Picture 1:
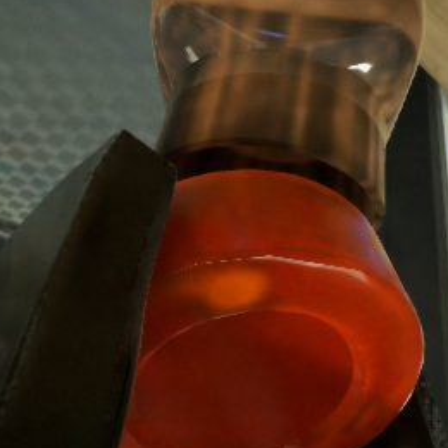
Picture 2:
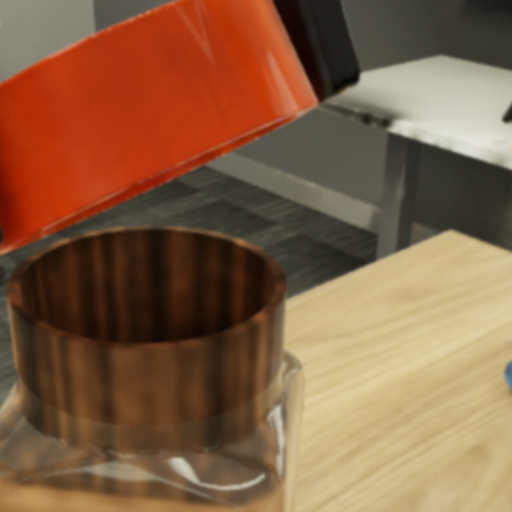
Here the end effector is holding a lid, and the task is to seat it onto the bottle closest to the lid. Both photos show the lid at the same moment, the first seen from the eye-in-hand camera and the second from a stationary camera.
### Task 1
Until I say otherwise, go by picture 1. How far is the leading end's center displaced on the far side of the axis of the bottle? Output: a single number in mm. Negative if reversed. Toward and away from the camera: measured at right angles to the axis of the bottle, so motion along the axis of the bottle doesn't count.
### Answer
2
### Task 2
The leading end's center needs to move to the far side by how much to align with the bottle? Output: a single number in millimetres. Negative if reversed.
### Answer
-2
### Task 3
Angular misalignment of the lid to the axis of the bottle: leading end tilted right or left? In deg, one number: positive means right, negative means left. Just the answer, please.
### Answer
-12.8
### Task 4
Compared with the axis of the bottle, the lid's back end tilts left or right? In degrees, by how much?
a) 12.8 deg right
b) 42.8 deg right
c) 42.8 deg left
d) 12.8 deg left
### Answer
a
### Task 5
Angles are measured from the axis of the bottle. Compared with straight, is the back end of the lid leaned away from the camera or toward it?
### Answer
Toward the camera
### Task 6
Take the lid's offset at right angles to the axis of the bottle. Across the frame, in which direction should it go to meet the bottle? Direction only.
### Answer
right
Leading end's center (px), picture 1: (237, 304)
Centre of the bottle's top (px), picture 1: (261, 211)
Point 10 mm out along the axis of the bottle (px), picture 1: (252, 271)
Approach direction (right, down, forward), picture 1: [0.12, -0.85, 0.51]
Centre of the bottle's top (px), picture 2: (147, 280)
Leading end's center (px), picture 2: (155, 182)
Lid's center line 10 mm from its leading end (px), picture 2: (120, 107)
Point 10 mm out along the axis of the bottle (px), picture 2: (144, 210)
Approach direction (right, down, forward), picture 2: [-0.01, 0.85, 0.52]
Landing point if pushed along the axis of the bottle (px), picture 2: (158, 286)
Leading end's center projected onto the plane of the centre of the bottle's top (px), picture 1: (251, 215)
